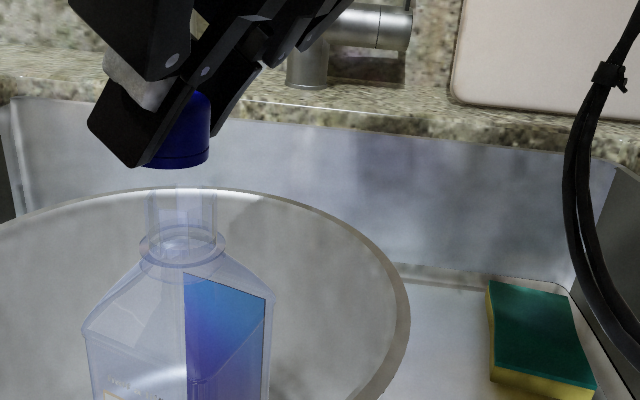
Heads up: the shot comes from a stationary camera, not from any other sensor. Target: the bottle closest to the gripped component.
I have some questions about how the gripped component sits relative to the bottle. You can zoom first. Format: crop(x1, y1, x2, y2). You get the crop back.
crop(110, 90, 280, 260)
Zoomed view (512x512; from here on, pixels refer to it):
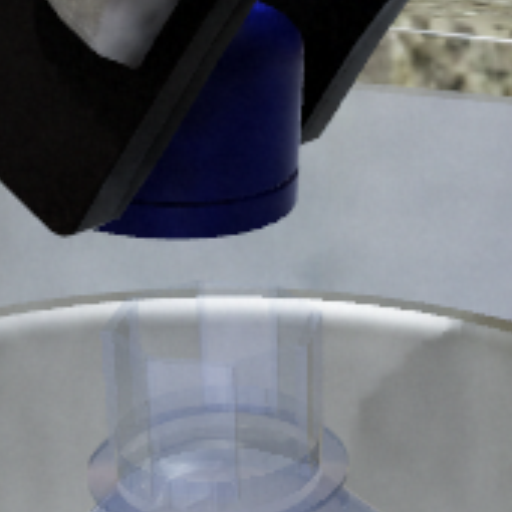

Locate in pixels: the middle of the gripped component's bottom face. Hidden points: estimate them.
(164, 188)

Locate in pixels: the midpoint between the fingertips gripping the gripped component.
(143, 138)

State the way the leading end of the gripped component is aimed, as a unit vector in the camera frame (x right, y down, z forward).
[-0.15, 0.89, 0.42]

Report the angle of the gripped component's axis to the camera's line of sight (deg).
69°

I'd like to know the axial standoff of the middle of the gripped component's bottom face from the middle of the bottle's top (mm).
14.4 mm

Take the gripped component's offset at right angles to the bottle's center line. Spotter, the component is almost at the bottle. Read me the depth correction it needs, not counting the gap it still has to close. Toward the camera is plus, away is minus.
+7.5 mm

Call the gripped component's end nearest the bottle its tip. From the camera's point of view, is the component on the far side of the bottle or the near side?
The far side

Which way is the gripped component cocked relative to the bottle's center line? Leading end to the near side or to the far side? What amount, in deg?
Far side, 1°

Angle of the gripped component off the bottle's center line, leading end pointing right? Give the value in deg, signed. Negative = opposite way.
-3

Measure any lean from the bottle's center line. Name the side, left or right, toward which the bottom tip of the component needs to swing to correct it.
right

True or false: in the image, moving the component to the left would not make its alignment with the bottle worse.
False

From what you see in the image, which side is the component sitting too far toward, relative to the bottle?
The left
